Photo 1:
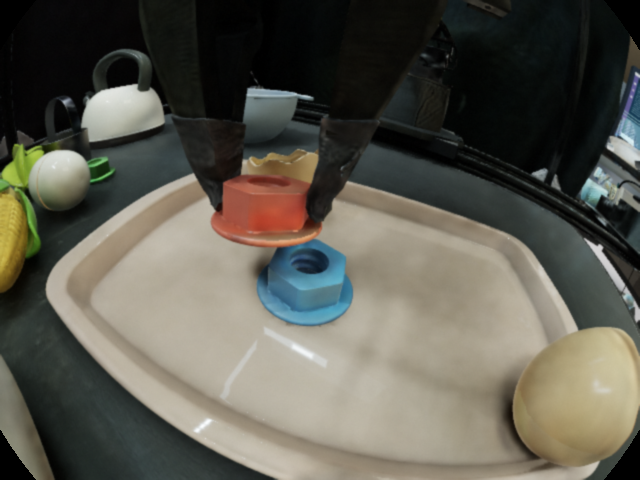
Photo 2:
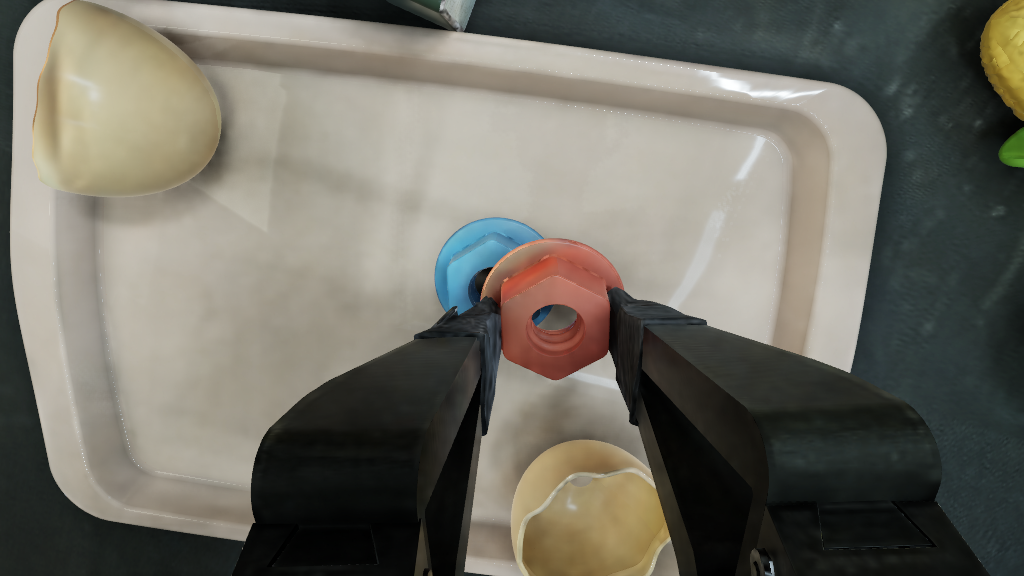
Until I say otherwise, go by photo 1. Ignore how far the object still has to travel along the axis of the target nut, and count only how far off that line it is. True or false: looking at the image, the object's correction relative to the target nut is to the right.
True

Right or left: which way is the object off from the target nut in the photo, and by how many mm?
Left, 14.6 mm

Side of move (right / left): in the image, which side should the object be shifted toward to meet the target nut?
Right

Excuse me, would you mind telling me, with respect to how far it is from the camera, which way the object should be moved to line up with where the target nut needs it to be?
Nearer the camera

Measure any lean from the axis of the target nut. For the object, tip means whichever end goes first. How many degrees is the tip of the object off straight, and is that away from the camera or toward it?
10°, toward the camera

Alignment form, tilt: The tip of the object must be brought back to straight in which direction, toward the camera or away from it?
The tip must be brought back 10° away from the camera.
